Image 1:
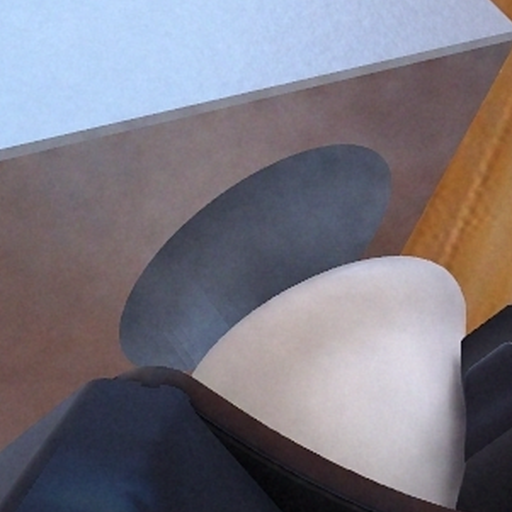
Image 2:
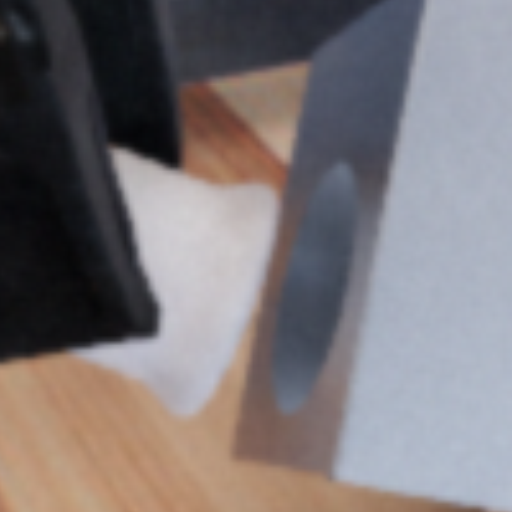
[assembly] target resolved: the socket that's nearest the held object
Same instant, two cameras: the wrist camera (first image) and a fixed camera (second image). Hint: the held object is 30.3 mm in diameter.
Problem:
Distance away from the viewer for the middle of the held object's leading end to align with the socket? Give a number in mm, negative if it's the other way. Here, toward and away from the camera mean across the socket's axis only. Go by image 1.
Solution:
-7

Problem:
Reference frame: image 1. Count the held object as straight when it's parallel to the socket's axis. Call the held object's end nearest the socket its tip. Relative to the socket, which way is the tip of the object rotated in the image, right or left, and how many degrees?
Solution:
Right, 7 degrees

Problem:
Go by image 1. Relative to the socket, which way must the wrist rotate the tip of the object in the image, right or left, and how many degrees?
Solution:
Left, 7 degrees

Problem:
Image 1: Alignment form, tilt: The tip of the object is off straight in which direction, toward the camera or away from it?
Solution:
The tip is off straight by 5° away from the camera.

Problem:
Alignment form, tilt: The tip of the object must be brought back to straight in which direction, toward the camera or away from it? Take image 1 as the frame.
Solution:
The tip must be brought back 5° toward the camera.
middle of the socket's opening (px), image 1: (260, 265)
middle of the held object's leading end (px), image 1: (317, 352)
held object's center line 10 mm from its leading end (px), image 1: (364, 434)
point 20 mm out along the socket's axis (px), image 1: (382, 423)
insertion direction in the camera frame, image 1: [-0.56, -0.72, 0.41]
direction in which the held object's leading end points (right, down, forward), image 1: [-0.44, -0.76, 0.48]
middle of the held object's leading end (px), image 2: (231, 304)
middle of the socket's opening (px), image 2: (312, 287)
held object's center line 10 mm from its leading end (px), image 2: (157, 275)
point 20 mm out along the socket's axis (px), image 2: (153, 251)
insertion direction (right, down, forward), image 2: [0.90, 0.20, 0.39]
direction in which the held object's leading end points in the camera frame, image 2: [0.87, 0.34, 0.37]
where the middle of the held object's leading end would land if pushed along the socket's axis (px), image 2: (294, 318)
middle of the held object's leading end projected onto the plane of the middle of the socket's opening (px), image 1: (272, 293)
